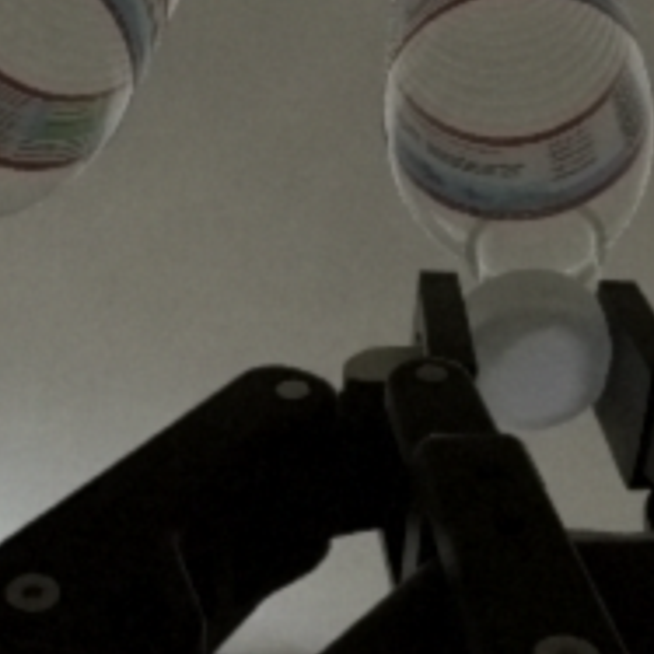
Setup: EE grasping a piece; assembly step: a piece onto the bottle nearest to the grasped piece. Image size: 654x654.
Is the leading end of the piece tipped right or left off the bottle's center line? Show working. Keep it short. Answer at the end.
Leading end at [525, 335]
10 mm back along its center line: [532, 369]
If it were straight, that would be at [530, 377]
The difference has a component of 3.8 px right
At about 5.89 px/mm, that's 3.8 / 5.89 = 0.6 mm
Its back end leans asin(0.6 / 10) = 3° that way, so its leading end points left
So: left

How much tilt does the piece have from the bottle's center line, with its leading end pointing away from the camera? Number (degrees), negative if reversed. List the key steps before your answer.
If it were straight, the piece would be seen about 48° from end-on
It's seen about 36° from end-on
Its back end leans 48 - 36 = 12° towards the camera, so its leading end points away from the camera
So: +12
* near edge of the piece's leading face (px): [516, 268]
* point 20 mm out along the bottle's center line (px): [551, 368]
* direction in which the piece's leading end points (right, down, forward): [0.03, -0.43, 0.90]
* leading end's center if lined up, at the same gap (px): [546, 329]
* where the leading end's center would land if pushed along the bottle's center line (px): [521, 292]
